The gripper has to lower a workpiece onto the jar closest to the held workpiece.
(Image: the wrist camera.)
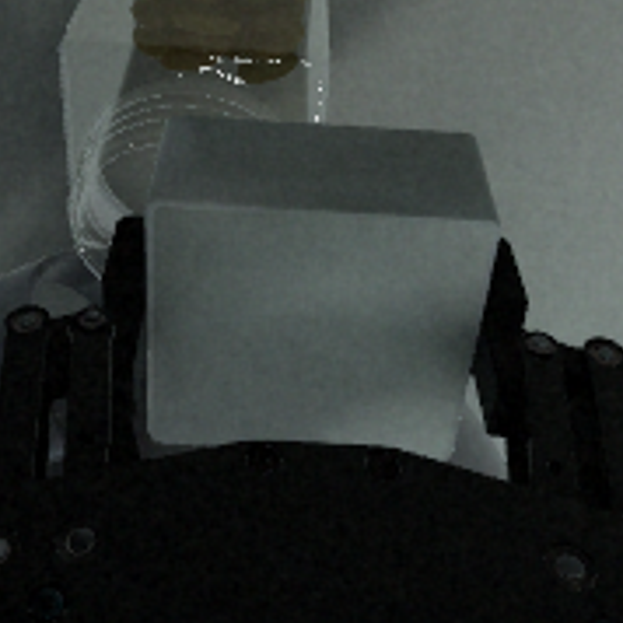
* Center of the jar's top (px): [181, 230]
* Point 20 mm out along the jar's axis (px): [169, 303]
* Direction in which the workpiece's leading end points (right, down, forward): [0.03, -0.49, 0.87]
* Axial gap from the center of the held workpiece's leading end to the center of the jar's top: 4.4 mm
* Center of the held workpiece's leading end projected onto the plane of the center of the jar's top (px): [310, 231]
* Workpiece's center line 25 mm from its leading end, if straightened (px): [311, 343]
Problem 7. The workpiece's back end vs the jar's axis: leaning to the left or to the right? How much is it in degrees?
0 degrees
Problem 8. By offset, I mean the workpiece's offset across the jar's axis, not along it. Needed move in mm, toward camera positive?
-2.3 mm
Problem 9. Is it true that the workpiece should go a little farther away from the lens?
Yes
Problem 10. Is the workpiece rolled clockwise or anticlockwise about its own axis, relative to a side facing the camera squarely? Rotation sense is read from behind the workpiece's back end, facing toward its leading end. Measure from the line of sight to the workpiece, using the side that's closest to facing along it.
Clockwise
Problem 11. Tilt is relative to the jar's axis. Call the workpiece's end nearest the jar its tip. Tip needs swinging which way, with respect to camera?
Toward the camera.
